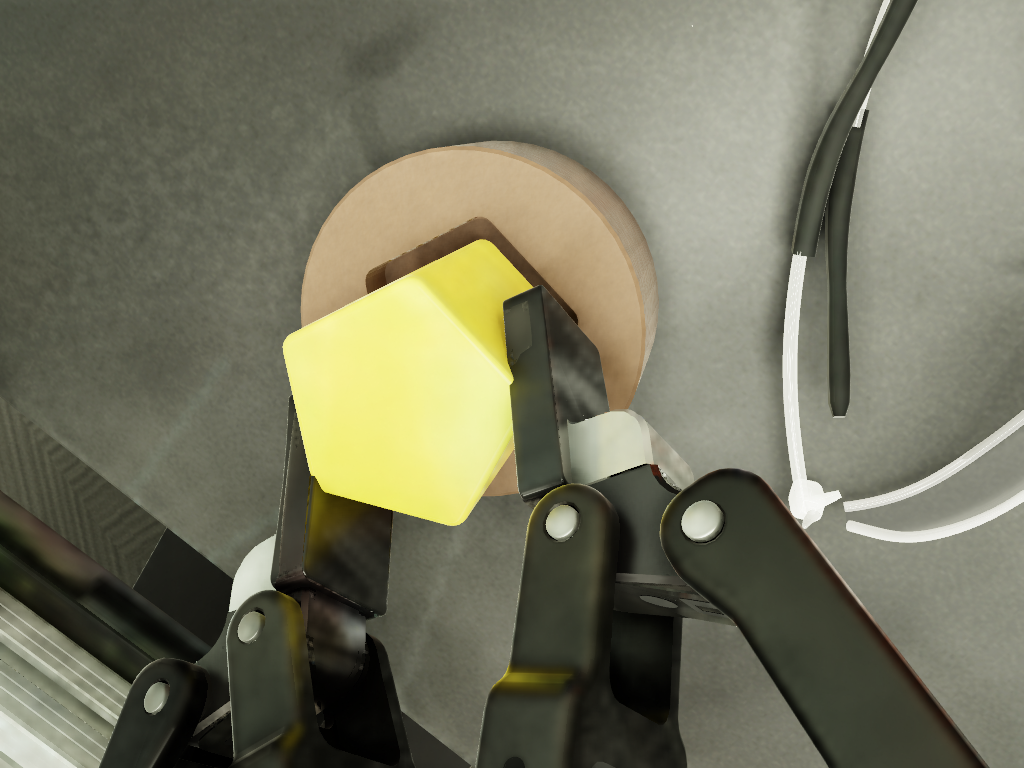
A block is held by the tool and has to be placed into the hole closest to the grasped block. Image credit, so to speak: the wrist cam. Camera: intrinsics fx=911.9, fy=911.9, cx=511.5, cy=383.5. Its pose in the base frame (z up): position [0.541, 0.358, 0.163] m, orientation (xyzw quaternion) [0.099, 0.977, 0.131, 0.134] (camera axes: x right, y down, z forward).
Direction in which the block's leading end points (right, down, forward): [0.25, -0.29, 0.92]
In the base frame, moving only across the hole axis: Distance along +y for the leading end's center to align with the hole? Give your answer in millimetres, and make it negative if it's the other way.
-1.3
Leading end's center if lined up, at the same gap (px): (451, 342)
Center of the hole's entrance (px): (464, 331)
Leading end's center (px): (470, 345)
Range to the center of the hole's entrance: 18.8 cm
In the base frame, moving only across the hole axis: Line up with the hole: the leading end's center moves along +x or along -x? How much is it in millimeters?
+x, 3.6 mm
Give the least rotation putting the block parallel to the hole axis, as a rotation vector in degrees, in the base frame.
[0, -1, 0]
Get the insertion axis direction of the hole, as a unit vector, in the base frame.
[0.00, 0.00, -1.00]
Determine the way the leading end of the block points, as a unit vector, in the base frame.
[-0.01, -0.01, -1.00]
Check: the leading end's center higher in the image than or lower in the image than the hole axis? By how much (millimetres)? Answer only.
Lower, 0.4 mm
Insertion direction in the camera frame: [0.24, -0.28, 0.93]
